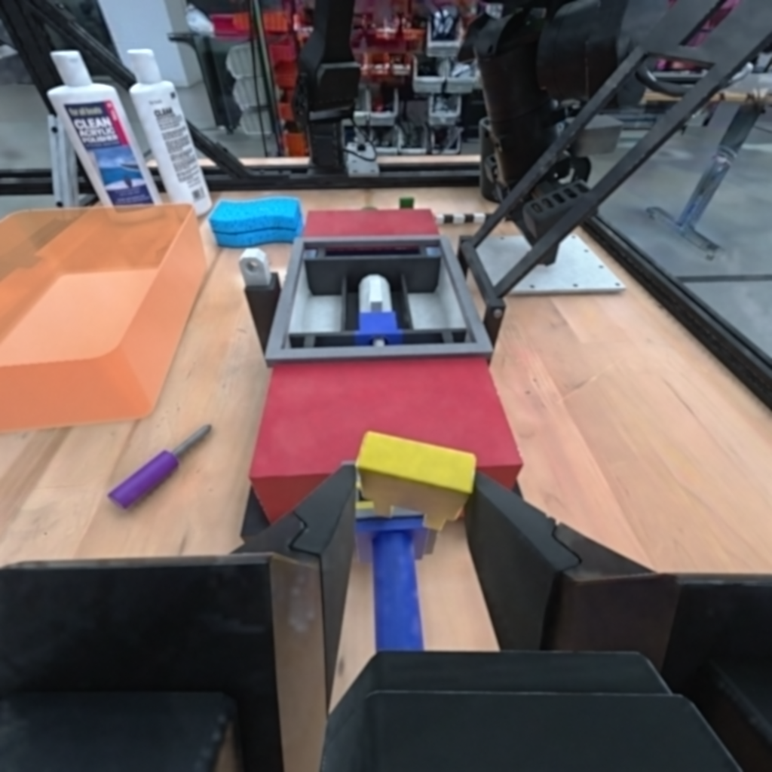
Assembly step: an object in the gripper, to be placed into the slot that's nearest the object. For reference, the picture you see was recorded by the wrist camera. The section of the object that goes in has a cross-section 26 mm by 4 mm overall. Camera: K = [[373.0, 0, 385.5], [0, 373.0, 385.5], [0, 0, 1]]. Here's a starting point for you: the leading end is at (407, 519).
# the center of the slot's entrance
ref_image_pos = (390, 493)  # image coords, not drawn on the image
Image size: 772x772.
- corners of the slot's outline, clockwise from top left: (356, 487), (423, 484), (425, 498), (356, 502)
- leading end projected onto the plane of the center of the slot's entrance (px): (407, 521)
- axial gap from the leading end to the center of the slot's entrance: 1.7 mm

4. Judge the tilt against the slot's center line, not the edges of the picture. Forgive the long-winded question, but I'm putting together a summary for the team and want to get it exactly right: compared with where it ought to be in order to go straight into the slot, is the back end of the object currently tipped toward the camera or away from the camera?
Toward
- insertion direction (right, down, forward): [-0.01, 0.70, 0.72]

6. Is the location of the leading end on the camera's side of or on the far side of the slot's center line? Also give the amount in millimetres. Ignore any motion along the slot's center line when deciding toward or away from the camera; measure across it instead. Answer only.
camera's side, 11.6 mm

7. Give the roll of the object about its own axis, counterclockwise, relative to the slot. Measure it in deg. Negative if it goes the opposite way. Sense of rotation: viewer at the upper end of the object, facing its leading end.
-17.2

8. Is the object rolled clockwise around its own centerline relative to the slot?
yes
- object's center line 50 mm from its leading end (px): (414, 475)
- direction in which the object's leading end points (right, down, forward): [0.01, 0.55, 0.83]

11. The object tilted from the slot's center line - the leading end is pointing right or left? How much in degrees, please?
right, 0.1°
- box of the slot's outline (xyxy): [356, 484, 425, 502]

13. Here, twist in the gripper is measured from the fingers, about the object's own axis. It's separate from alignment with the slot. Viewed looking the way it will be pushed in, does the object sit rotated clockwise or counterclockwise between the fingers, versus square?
clockwise
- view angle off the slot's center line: 28.1°

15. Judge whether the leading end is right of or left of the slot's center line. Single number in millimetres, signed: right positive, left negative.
7.8

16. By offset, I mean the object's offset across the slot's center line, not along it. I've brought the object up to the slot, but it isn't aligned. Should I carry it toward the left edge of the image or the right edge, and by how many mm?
The left edge, 7.8 mm
